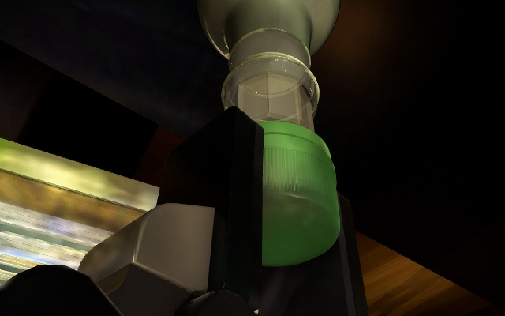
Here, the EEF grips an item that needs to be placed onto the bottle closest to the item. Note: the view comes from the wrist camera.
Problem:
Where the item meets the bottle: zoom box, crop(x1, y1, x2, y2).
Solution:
crop(140, 40, 390, 290)
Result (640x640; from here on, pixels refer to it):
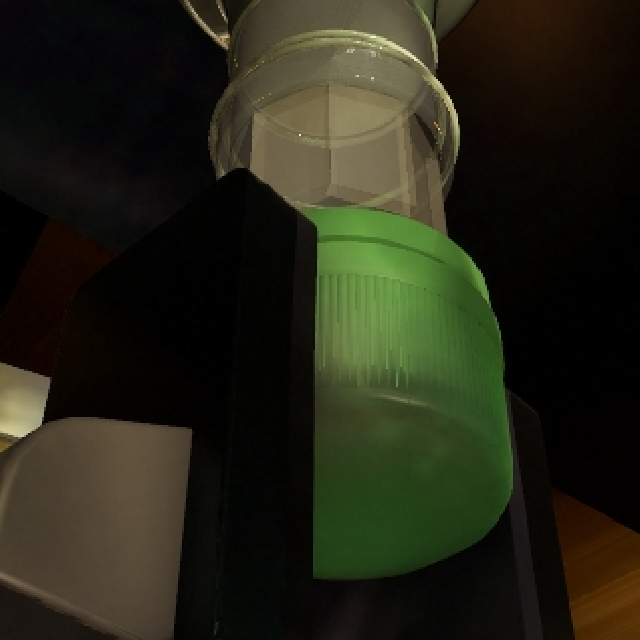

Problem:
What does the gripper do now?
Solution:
Move the item 3 mm away from the camera. Then guide it straight on.
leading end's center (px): x=340, y=314
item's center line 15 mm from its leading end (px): x=343, y=461
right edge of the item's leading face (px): x=489, y=311
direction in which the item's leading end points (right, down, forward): [0.02, -0.74, 0.68]
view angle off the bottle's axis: 44.6°
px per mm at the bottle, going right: 10.9
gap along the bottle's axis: 8 mm
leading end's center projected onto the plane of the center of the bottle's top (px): x=339, y=245
